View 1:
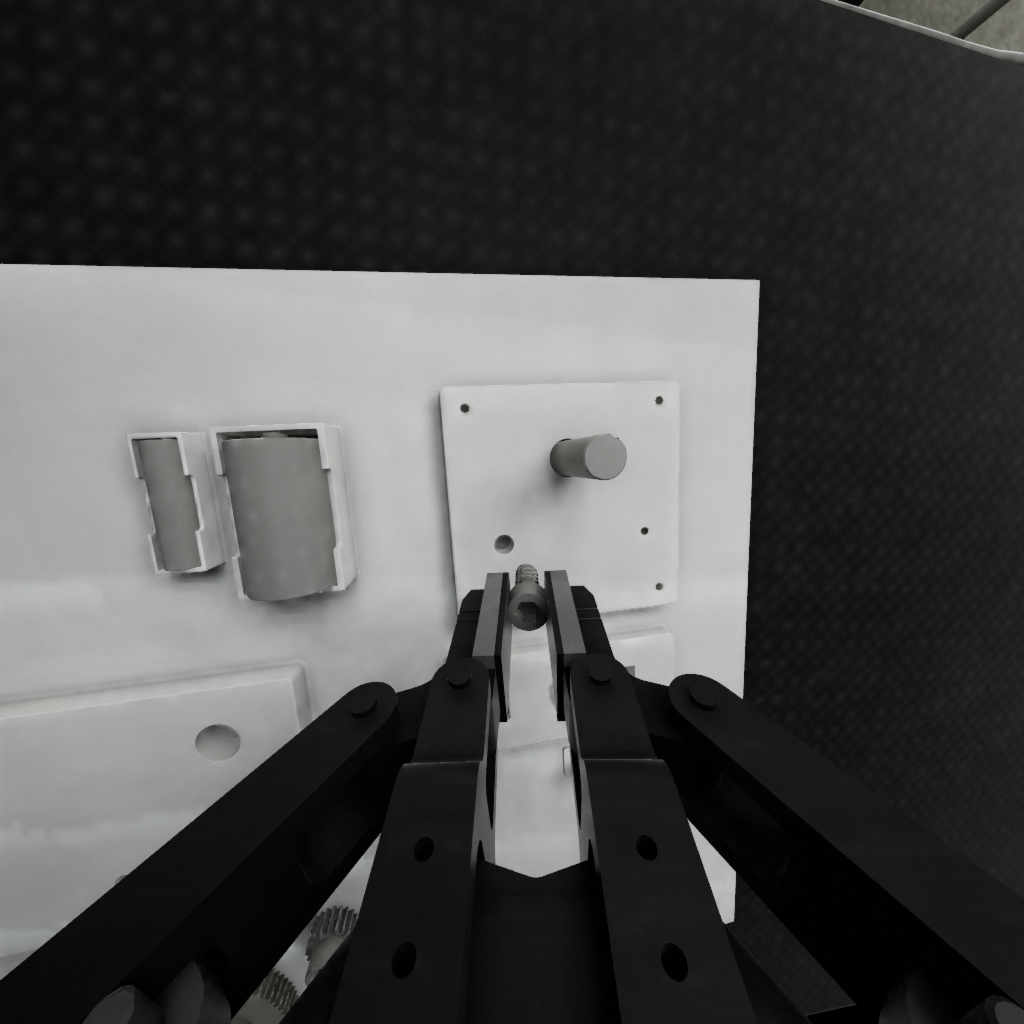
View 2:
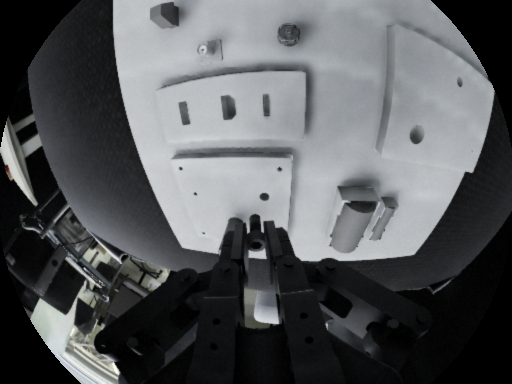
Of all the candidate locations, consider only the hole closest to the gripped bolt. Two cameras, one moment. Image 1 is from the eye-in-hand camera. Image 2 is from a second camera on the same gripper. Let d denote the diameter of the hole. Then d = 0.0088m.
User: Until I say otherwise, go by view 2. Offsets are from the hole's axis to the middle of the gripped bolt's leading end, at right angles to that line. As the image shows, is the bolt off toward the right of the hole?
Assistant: No

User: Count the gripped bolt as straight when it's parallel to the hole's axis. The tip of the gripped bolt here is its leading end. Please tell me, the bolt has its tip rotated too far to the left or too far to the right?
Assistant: Too far to the left.

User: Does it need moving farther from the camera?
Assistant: Yes.

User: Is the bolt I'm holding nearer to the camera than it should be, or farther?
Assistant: It's nearer than it should be.

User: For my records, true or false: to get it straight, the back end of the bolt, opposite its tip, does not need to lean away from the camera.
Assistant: False
